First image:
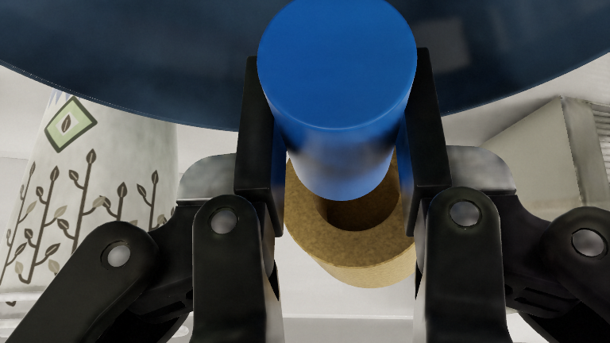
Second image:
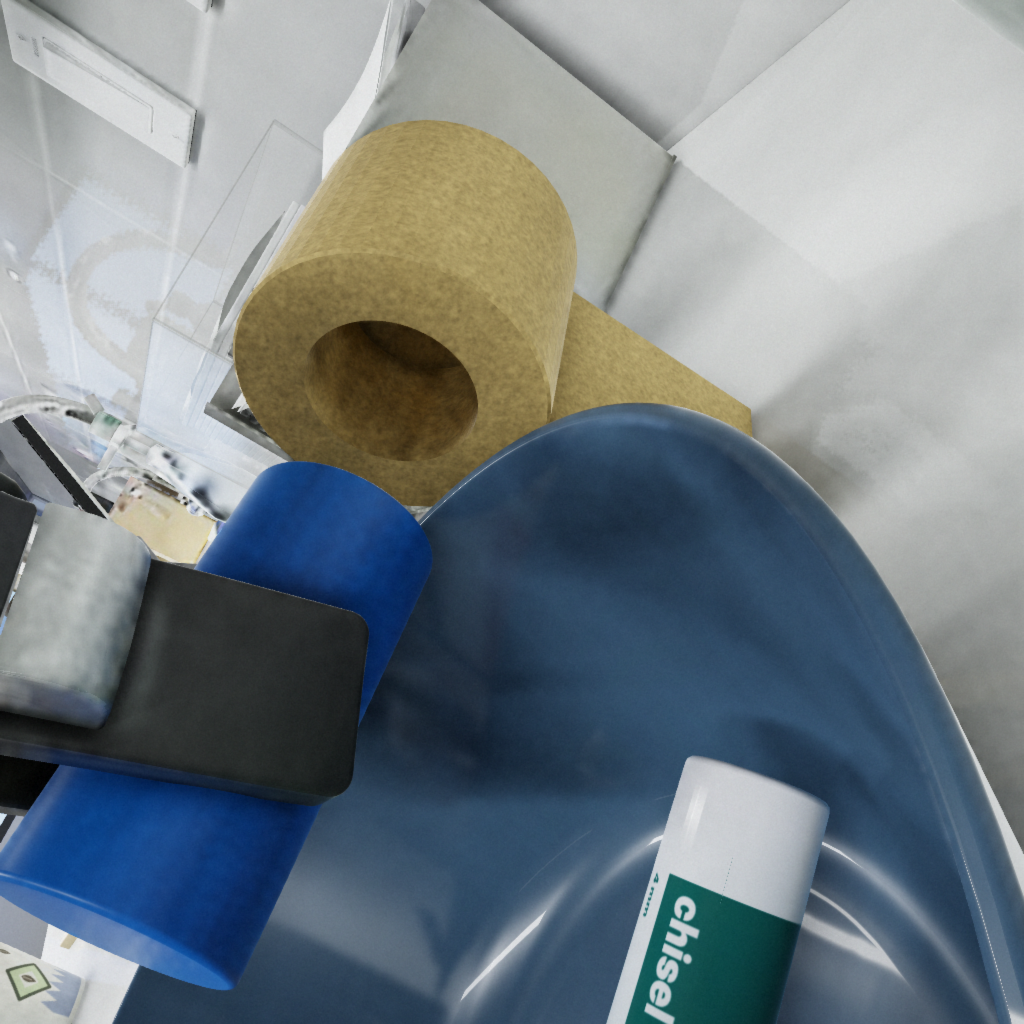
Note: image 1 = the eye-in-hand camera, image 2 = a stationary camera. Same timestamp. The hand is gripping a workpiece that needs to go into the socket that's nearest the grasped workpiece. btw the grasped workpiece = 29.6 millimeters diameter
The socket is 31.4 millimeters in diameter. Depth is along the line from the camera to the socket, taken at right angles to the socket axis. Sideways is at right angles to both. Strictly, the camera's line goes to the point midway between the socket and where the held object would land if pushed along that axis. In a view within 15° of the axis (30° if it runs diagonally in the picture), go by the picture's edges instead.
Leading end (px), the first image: (340, 152)
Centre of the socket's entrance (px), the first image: (355, 188)
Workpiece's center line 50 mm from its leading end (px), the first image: (336, 79)
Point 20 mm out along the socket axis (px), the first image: (347, 168)
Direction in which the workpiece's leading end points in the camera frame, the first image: [0.09, 0.26, 0.96]
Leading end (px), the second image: (343, 529)
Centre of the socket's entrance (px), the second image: (390, 395)
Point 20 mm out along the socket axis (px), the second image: (360, 474)
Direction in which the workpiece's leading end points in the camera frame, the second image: [0.30, -0.73, 0.61]
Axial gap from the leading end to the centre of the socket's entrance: 31.9 mm
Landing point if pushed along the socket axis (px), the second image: (392, 396)
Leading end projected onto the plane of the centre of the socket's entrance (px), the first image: (354, 187)
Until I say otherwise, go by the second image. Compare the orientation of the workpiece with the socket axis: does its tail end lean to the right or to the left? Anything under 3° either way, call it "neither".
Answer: Left
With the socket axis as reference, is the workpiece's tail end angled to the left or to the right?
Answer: Left
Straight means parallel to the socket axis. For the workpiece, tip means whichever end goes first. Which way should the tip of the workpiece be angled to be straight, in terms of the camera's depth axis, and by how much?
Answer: Away from the camera, 6.3°
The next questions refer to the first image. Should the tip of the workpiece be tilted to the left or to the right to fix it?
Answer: The tip should be tilted to the right.
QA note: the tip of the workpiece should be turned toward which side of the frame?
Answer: Right
